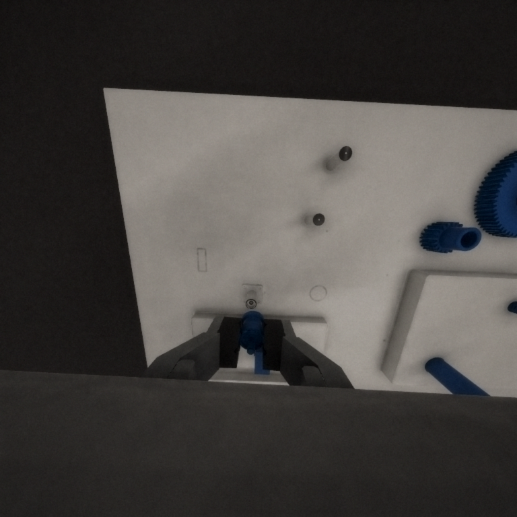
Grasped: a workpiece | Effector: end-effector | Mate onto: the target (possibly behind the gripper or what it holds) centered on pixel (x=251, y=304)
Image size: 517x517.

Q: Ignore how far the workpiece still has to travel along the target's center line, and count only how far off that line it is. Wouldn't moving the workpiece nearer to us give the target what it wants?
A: No
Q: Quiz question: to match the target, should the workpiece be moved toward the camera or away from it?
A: Away from it
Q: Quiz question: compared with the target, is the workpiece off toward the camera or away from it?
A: Toward it
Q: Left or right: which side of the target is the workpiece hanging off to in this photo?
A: right
